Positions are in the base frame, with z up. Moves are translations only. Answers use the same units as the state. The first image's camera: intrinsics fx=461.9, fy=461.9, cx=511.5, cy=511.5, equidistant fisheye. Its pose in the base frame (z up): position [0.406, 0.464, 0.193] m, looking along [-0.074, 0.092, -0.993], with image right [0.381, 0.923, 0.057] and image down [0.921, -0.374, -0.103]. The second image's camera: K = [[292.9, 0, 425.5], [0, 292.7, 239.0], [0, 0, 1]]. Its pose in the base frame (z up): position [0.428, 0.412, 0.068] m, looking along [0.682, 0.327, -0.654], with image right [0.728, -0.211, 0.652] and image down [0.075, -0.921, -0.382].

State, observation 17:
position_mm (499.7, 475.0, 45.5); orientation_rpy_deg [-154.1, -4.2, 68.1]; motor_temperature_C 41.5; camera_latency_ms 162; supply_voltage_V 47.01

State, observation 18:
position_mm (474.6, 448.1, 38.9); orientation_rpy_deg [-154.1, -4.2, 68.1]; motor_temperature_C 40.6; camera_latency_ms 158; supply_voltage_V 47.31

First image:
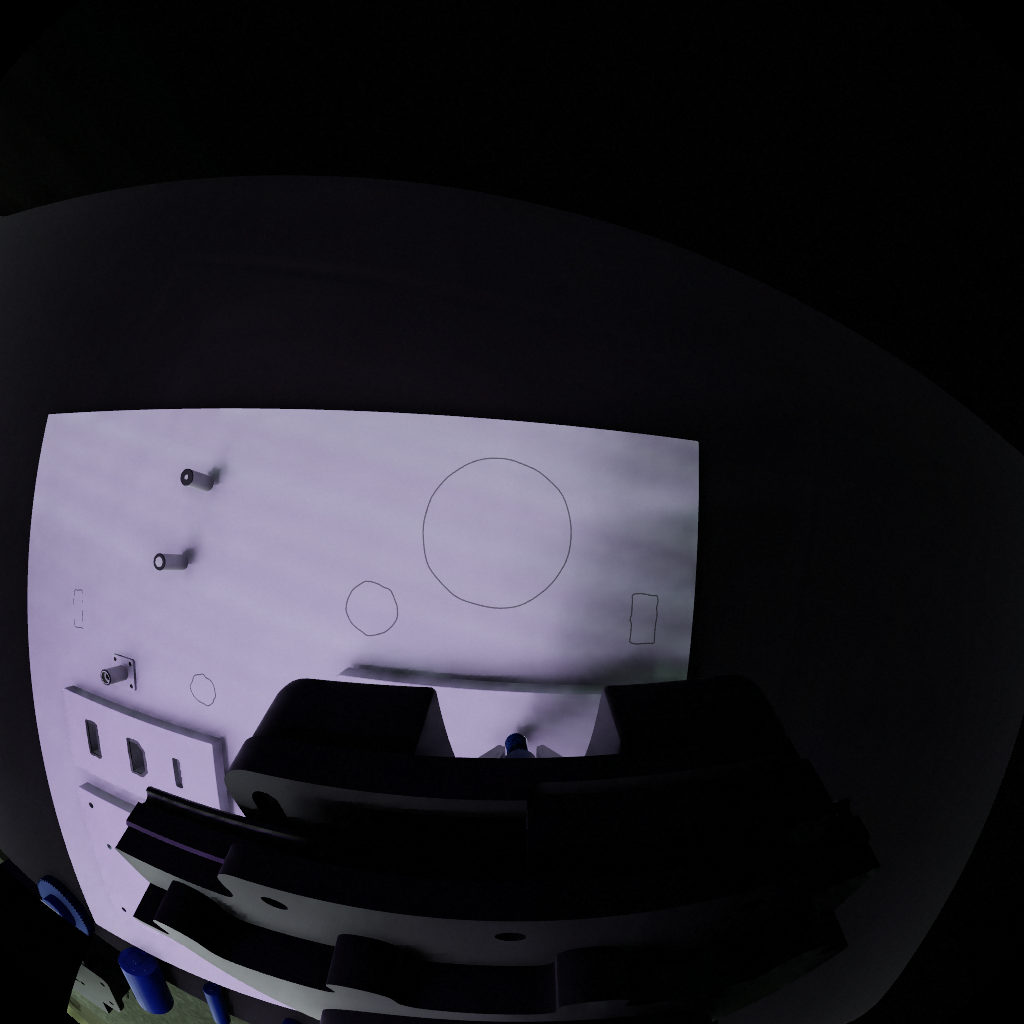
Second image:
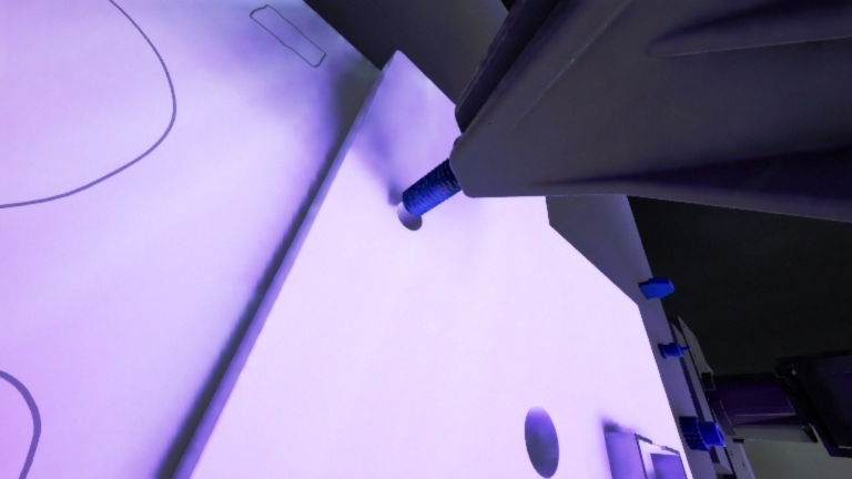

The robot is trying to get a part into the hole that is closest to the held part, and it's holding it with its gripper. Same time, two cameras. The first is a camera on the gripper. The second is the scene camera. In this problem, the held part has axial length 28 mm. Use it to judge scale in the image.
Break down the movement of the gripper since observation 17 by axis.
(-25.1, -26.9, -6.6)
